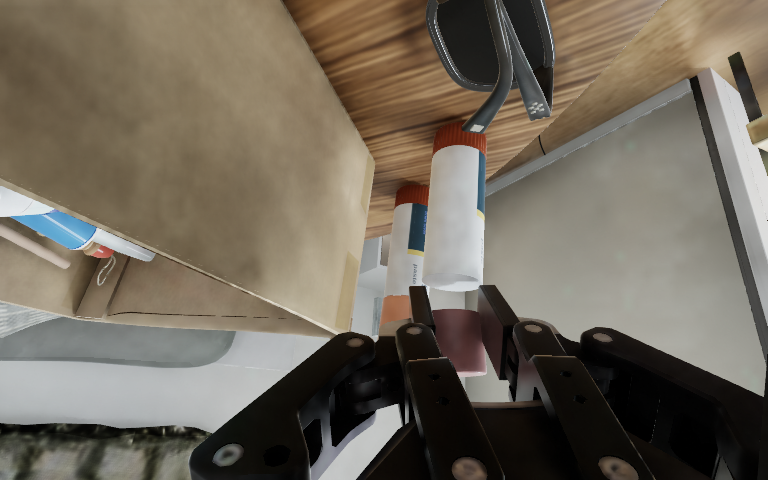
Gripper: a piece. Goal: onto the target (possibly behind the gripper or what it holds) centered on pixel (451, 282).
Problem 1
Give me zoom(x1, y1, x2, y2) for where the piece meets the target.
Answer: zoom(410, 260, 540, 390)
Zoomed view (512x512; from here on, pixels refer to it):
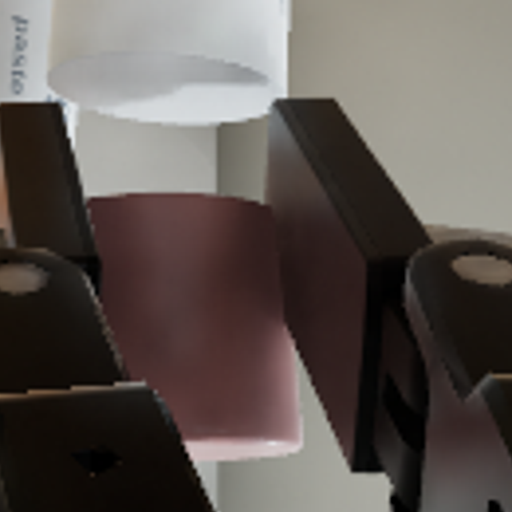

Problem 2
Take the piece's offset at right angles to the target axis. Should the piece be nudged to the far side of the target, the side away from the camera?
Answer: No

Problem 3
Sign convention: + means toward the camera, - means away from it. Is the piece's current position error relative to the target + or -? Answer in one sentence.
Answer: The error is -.

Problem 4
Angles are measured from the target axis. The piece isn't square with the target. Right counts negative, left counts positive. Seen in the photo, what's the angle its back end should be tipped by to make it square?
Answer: 5.8°

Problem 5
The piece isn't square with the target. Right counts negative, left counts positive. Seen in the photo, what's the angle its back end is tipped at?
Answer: -5.8°
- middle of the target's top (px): [163, 90]
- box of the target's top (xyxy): [46, 52, 285, 124]
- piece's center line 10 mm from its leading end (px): [161, 312]
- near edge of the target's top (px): [166, 52]

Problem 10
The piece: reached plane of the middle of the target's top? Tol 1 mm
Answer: no
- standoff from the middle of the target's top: 14.3 mm
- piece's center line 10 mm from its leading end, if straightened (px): [151, 311]
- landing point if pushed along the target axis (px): [163, 97]
